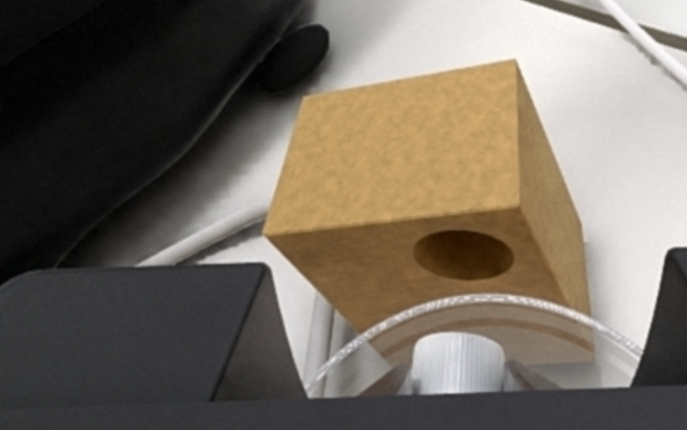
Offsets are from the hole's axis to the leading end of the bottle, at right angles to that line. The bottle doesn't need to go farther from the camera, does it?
No, it doesn't.
